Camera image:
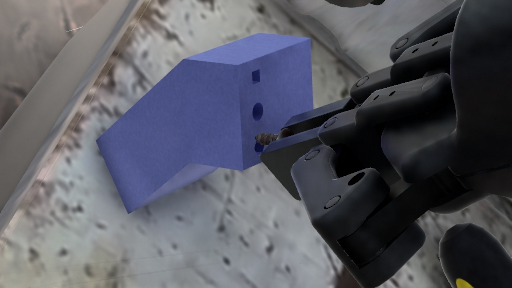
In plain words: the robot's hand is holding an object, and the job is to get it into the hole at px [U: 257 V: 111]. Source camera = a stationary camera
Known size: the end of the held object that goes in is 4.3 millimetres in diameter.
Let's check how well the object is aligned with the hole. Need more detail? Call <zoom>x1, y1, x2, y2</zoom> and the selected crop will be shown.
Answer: <zoom>220, 80, 330, 190</zoom>
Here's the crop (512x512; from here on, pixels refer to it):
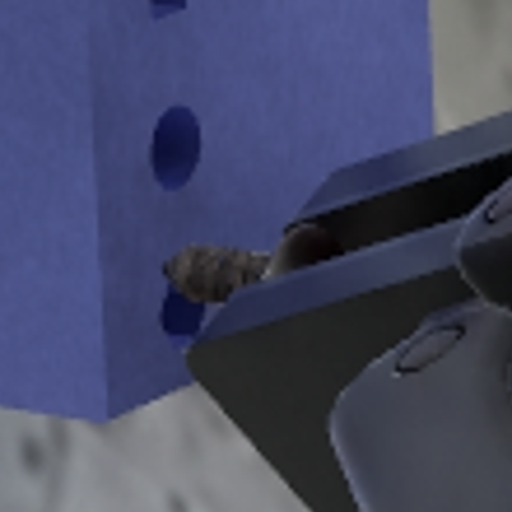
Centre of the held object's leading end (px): (166, 268)
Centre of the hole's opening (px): (175, 147)
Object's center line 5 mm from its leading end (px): (214, 275)
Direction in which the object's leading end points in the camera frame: [-0.71, -0.10, 0.69]
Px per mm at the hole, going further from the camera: 7.6
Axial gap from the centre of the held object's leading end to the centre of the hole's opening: 3.1 mm
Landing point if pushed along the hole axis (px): (132, 263)
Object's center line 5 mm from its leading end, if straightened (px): (221, 276)

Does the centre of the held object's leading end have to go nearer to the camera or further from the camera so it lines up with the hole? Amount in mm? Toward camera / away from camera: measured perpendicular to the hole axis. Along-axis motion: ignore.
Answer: Further, 3.5 mm

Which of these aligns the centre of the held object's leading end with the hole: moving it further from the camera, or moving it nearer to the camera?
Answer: Further

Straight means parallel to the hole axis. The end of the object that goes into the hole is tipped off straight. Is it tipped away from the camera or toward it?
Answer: away

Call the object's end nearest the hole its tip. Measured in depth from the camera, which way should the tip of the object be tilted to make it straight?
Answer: Toward the camera
